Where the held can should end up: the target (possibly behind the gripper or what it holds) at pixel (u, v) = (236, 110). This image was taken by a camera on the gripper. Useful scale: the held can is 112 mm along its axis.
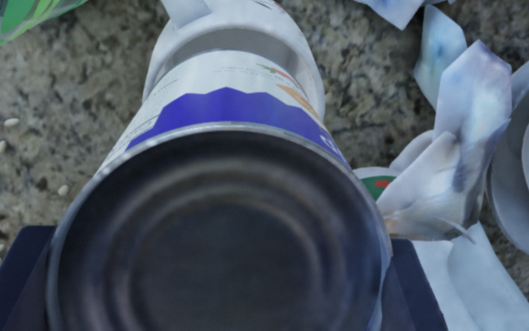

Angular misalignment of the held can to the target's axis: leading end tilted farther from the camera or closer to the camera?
farther
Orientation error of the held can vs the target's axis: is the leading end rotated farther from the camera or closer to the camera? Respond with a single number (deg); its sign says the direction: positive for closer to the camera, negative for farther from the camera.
-6
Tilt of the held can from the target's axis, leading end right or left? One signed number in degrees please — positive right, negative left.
1
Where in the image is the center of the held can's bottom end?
[228, 133]
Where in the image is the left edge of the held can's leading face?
[139, 139]
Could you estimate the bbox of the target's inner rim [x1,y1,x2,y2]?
[148, 27, 319, 184]
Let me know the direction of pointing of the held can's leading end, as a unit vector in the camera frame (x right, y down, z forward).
[-0.14, -0.18, 0.97]
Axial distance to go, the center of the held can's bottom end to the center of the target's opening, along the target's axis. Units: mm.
28.3 mm
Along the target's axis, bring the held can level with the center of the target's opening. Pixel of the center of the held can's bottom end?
[228, 110]
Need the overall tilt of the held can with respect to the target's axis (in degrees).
6 degrees
